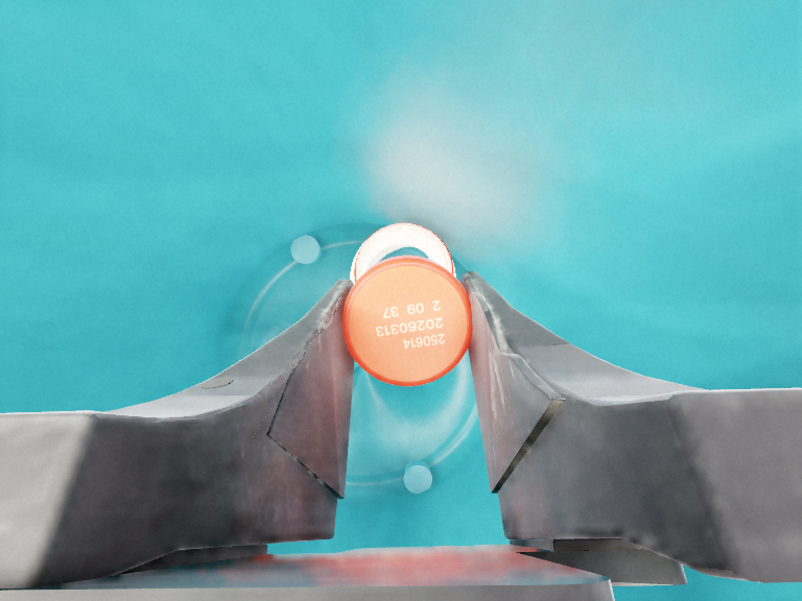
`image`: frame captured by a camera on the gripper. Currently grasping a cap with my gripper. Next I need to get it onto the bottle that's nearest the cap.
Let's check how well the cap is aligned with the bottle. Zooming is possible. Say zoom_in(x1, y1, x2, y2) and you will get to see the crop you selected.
zoom_in(250, 90, 580, 420)
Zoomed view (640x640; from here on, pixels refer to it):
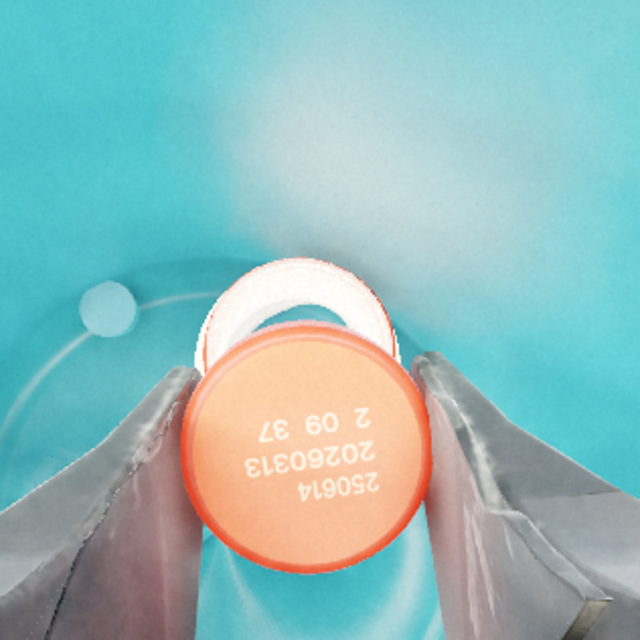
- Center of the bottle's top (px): (299, 351)
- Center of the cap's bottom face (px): (306, 440)
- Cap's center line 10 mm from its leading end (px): (307, 452)
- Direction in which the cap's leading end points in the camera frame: [0.00, -0.16, 0.99]
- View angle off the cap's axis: 12 degrees

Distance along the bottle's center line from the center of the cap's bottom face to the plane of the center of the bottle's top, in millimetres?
Hard to tell from nearly end-on: about 18 to 35 mm. A side view would help.
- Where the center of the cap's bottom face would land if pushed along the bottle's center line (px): (303, 434)

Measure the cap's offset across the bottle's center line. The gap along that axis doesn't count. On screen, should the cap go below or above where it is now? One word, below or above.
above

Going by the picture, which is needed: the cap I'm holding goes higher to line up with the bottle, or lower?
higher

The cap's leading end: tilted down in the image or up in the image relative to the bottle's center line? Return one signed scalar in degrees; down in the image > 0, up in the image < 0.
-9

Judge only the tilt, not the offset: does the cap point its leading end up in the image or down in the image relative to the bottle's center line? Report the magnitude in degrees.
Up, 9 degrees

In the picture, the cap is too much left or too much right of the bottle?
Too much right

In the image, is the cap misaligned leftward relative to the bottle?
No
